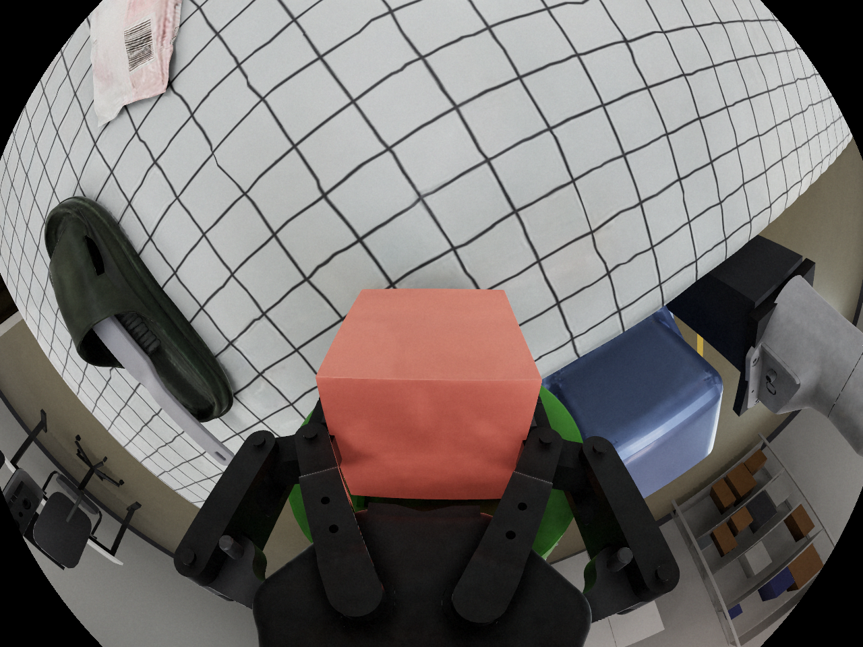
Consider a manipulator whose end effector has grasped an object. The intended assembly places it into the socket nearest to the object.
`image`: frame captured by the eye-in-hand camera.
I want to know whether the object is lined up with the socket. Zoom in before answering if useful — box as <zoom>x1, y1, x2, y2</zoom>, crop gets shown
<zoom>230, 300, 530, 600</zoom>
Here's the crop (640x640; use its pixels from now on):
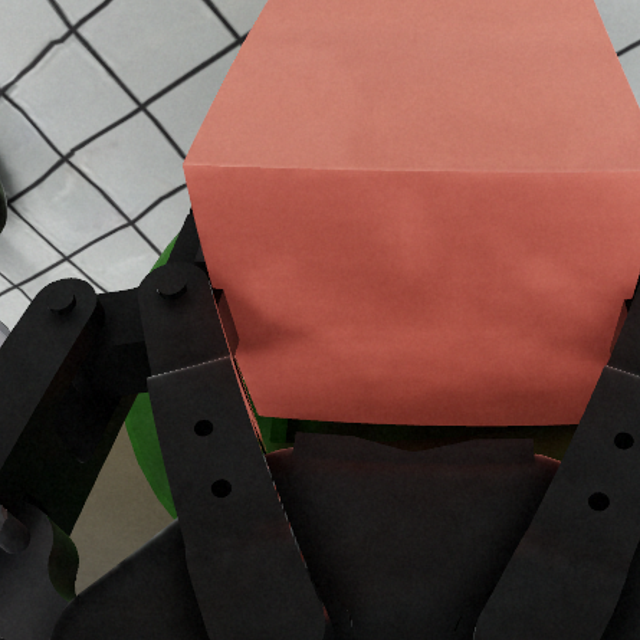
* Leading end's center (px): (427, 302)
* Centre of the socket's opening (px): (434, 304)
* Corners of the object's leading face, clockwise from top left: (309, 203), (555, 206), (589, 425), (257, 417)
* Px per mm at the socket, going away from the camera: 3.1
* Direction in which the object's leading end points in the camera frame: [0.01, 0.88, 0.48]
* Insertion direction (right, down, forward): [0.06, 0.87, 0.49]
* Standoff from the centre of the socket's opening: 2.1 mm
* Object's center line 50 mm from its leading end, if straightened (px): (410, 135)
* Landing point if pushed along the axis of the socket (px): (428, 307)
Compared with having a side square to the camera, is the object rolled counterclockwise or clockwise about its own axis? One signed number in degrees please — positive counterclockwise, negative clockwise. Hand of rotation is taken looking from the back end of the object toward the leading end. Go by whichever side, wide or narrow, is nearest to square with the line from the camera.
-3
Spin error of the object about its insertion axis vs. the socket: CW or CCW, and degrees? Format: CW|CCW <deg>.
CW 4
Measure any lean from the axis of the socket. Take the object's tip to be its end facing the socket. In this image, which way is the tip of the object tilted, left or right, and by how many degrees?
Left, 3 degrees
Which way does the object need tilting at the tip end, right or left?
Right
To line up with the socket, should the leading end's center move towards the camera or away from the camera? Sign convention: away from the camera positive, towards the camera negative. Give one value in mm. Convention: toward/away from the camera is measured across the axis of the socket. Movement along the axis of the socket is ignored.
0.8
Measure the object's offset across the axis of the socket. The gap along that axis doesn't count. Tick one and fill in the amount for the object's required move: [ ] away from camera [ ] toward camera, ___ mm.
Away from camera, 0.8 mm
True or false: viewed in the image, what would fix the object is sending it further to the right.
True
